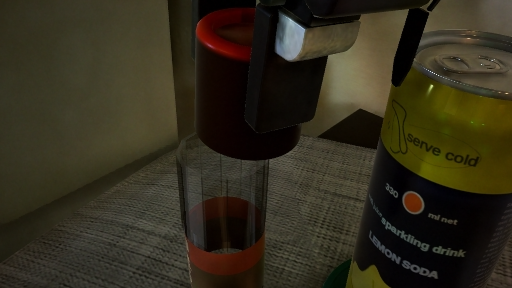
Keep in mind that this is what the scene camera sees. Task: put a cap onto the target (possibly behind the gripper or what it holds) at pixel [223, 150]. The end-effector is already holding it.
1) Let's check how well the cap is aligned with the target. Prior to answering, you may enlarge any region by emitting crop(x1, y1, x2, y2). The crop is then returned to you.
crop(110, 30, 360, 280)
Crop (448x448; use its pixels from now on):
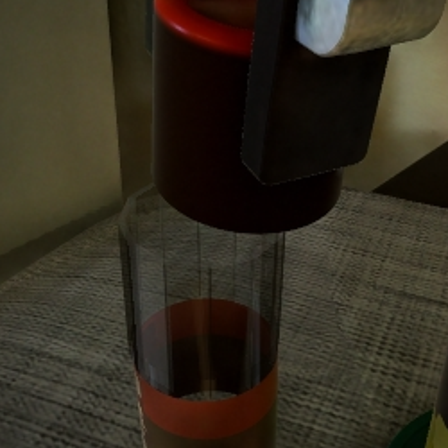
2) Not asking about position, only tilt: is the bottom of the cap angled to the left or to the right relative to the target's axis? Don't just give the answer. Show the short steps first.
Bottom at (247, 174)
10 mm back along its center line: (252, 133)
If it were straight, that would be at (248, 131)
The difference has a component of 4.0 px to the right
At about 5.09 px/mm, that's 4.0 / 5.09 = 0.8 mm
Its top leans asin(0.8 / 10) = 5° that way, so its bottom points to the left
Answer: Left
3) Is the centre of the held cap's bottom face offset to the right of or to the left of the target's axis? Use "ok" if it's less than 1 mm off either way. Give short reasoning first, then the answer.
Bottom at (247, 174), target at (203, 216)
Gap along the axis ≈ 4.0 mm
Pushed straight on, it lands at (247, 190)
Its miss has a component of 43.0 px to the right
Scale that way ≈ 4.97 px/mm
Offset = 43.0 / 4.97 = 8.7 mm
Answer: Right
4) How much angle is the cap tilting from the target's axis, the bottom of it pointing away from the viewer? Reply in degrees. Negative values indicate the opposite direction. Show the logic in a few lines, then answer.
If it were straight, the cap would be seen about 58° from end-on
It's seen about 55° from end-on
Its top leans 58 - 55 = 3° toward the viewer, so its bottom points away from the viewer
Answer: 3
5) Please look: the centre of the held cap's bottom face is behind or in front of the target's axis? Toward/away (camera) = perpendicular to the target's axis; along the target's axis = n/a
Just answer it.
Behind
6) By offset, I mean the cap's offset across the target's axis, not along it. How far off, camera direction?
9.2 mm too far from the camera.
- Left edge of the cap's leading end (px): (151, 167)
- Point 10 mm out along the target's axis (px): (203, 173)
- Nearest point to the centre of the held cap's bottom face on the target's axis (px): (203, 199)
